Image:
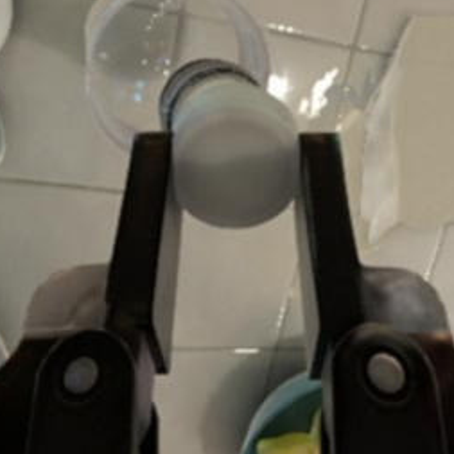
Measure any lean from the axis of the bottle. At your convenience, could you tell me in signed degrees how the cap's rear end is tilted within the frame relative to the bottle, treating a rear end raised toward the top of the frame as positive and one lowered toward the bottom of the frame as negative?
-5°
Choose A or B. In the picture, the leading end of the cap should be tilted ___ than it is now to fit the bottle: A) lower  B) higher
A
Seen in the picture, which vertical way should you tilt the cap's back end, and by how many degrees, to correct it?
Up, 5°
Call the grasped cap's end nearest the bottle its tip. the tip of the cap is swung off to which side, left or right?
right
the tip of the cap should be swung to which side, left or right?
left
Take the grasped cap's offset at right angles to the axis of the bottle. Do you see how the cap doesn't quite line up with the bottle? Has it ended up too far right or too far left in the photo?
It's ended up too far left.
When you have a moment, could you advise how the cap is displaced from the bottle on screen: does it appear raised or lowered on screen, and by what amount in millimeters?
Raised, 2 mm
